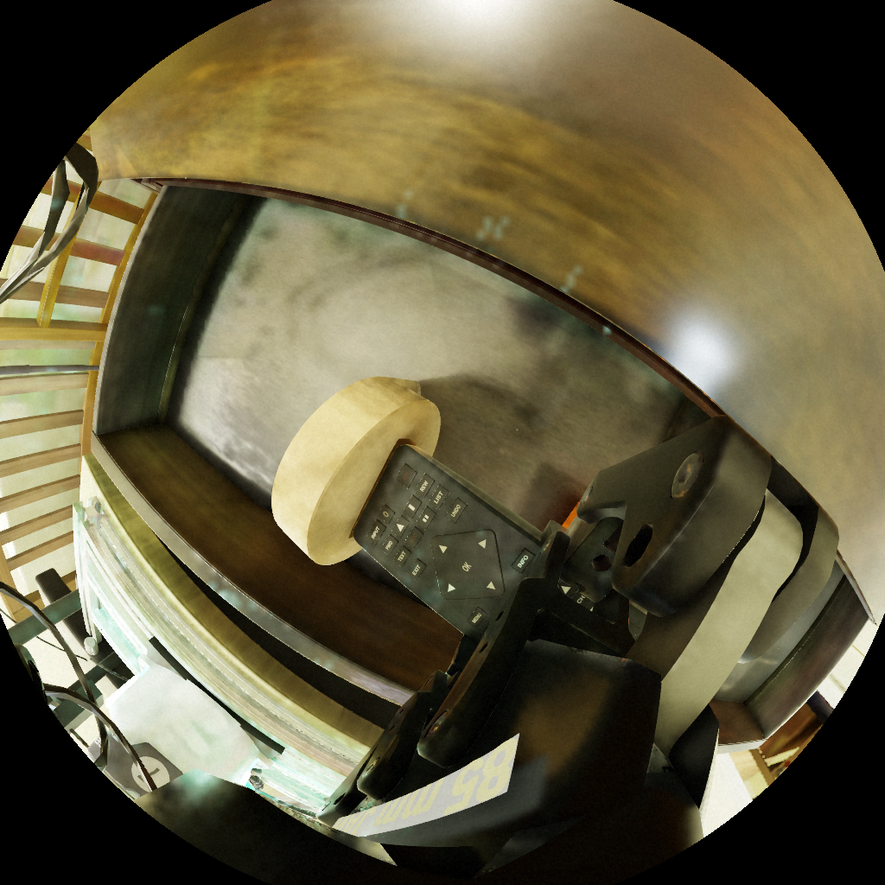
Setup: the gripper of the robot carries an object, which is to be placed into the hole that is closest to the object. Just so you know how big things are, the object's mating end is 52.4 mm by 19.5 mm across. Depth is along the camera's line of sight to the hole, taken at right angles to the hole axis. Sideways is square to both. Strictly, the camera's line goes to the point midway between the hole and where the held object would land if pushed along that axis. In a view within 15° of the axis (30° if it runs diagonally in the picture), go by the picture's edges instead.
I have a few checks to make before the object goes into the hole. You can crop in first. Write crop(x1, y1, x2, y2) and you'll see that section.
crop(290, 390, 550, 650)
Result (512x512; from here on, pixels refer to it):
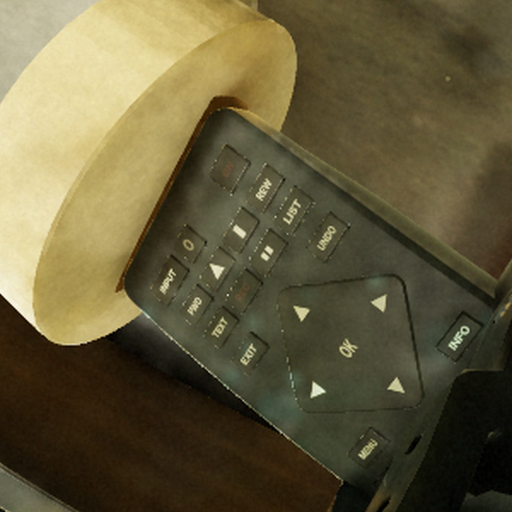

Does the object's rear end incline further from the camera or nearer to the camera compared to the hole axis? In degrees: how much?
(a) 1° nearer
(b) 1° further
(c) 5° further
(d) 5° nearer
d

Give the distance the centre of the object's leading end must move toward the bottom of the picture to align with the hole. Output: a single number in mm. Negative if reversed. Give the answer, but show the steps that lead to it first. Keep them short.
Leading end at (183, 195), hole at (182, 195)
Gap along the axis ≈ 1.2 mm
Pushed straight in, it lands at (179, 192)
Its miss has a component of 1.2 px toward the top of the picture
Scale that way ≈ 4.22 px/mm
Offset = 1.2 / 4.22 = 0.3 mm
Answer: 0.3

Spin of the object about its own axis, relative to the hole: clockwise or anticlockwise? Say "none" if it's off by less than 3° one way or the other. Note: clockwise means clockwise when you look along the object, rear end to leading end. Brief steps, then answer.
Across its leading end, its midline runs from (141, 273) to (232, 106)
Matched to the hole, that would run from (142, 273) to (230, 106)
So it's rolled about 2° clockwise
Answer: none

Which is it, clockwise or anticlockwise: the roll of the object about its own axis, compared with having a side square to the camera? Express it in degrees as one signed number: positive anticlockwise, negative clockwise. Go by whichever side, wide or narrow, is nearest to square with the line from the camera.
25

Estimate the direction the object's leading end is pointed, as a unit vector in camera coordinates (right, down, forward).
[-0.77, -0.53, 0.37]

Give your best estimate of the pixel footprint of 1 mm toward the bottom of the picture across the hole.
4.2
